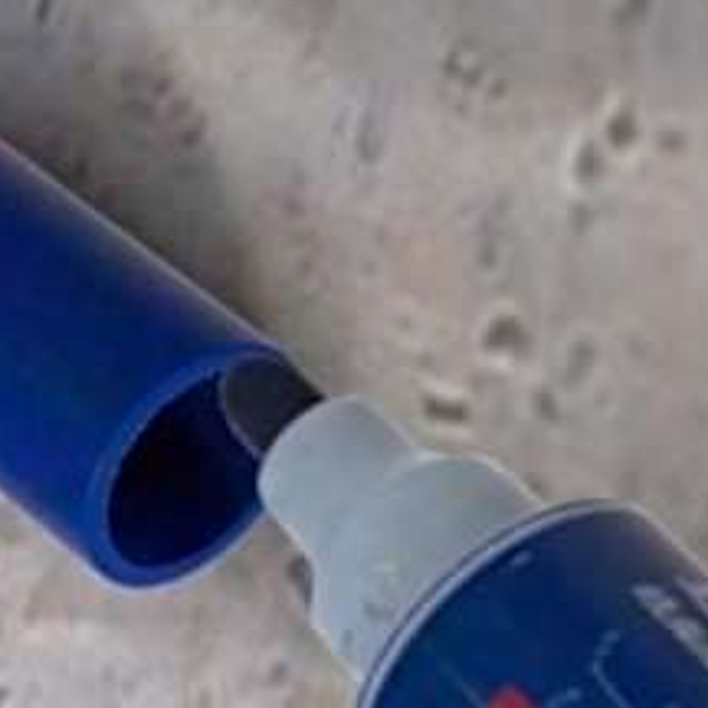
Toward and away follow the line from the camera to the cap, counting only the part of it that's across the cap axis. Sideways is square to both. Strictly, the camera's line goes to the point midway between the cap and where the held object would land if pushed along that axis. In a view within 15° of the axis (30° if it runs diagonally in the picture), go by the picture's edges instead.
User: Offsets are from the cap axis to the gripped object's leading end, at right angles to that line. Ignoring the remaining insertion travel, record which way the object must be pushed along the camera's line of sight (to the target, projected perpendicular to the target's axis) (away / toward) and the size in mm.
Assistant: Away, 8.6 mm
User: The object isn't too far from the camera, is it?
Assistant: No, it isn't.
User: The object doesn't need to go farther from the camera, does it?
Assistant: Yes, it does.
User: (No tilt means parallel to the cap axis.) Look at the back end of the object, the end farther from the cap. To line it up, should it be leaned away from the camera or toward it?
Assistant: Away
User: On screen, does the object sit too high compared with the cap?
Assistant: Yes
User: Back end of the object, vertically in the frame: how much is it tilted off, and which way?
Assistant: 7°, down
